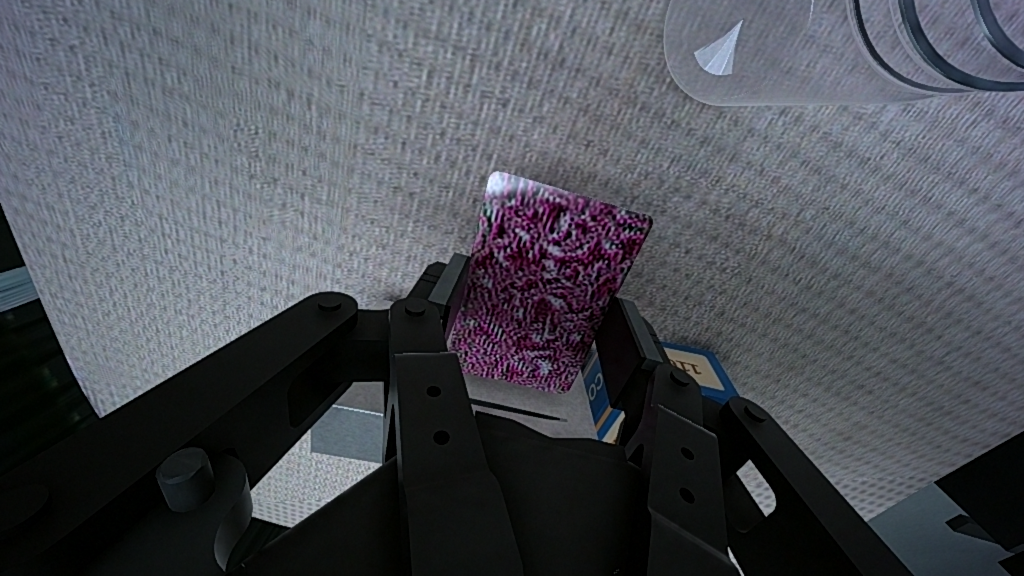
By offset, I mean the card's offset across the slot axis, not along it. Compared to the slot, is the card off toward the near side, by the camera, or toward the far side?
Toward the far side, 8 mm.

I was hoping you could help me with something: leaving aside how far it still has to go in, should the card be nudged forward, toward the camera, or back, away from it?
forward

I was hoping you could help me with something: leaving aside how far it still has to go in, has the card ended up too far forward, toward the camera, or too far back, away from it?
back
